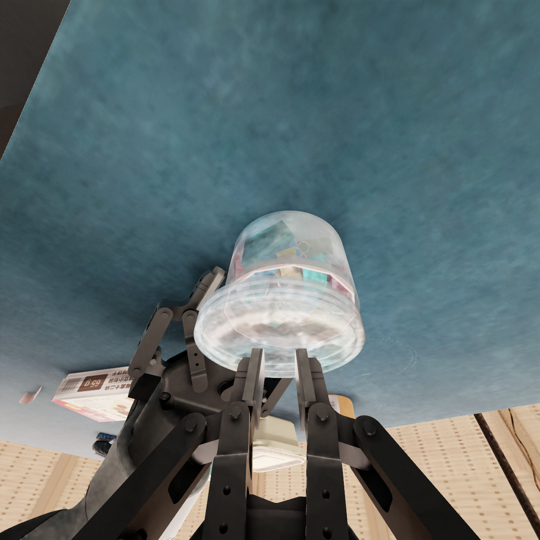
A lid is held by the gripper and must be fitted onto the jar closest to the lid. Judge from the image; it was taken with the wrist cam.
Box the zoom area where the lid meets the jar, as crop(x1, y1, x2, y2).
crop(160, 120, 470, 430)
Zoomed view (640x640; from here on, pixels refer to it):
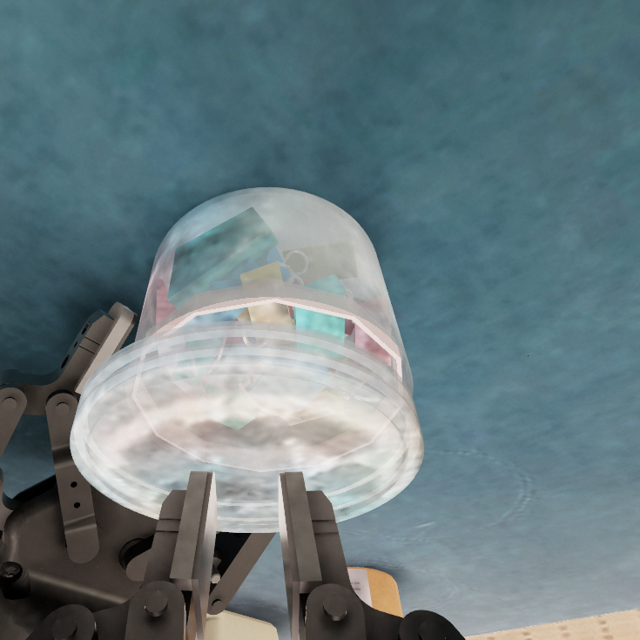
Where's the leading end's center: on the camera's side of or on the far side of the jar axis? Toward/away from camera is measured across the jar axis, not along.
camera's side
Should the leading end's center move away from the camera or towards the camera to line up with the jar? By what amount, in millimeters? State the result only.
7.3 mm away
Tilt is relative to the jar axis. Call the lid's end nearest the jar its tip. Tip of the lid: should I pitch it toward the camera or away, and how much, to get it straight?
Away, 4°
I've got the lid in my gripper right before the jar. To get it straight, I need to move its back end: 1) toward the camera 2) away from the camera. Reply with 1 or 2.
1
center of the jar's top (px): (268, 399)
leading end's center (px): (244, 431)
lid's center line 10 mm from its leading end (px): (244, 461)
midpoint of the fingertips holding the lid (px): (247, 511)
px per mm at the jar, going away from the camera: 1.8
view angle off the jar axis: 52 degrees
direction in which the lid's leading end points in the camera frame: [0.03, -0.72, 0.69]
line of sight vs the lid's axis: 60 degrees
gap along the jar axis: 17.9 mm
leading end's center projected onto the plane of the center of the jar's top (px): (245, 386)
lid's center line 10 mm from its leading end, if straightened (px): (244, 459)
